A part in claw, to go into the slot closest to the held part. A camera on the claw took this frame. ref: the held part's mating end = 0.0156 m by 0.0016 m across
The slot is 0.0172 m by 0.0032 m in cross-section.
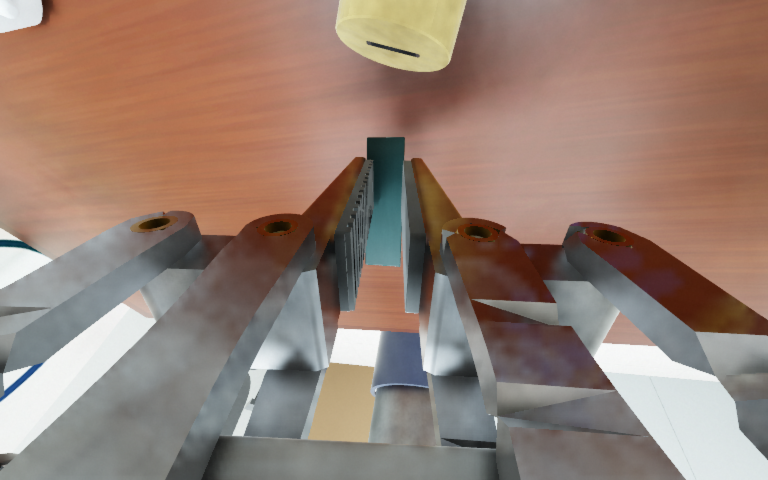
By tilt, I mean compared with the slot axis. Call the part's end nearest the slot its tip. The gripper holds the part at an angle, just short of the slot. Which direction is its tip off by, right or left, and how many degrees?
Left, 12 degrees
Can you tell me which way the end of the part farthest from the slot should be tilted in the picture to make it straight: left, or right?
Left
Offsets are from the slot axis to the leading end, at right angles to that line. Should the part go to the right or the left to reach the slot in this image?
The left
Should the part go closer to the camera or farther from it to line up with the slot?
Closer
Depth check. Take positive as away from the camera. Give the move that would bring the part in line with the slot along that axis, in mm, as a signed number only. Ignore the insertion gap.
-4.3
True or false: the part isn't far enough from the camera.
False
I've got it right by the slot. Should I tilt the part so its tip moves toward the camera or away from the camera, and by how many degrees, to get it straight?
Tip toward the camera, 8°
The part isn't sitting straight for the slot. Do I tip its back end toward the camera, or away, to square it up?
Away
